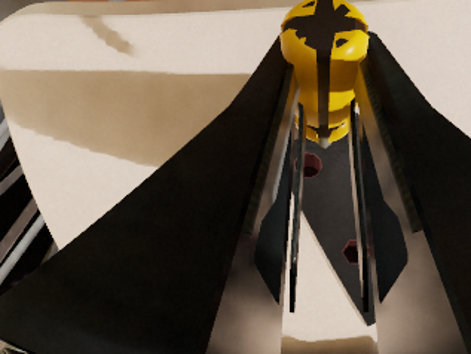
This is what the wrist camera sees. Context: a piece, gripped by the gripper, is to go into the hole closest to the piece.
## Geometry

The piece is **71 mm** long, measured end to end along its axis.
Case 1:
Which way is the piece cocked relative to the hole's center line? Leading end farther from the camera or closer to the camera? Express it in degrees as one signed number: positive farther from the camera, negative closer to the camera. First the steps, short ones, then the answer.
If it were straight, the piece would be seen about 20° from end-on
It's seen about 18° from end-on
Its rear end leans 20 - 18 = 2° closer to the camera, so its leading end points farther from the camera
Final answer: 2

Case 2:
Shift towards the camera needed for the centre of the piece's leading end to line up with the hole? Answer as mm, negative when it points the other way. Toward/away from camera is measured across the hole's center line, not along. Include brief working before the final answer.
Leading end at (324, 143), hole at (307, 165)
Gap along the axis ≈ 7.4 mm
Pushed straight in, it lands at (324, 150)
Its miss has a component of 13.9 px farther from the camera
Scale that way ≈ 2.65 px/mm
Offset = 13.9 / 2.65 = 5.2 mm
Final answer: 5.2
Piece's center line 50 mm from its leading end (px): (323, 76)
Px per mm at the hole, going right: 2.9
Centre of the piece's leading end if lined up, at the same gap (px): (307, 158)
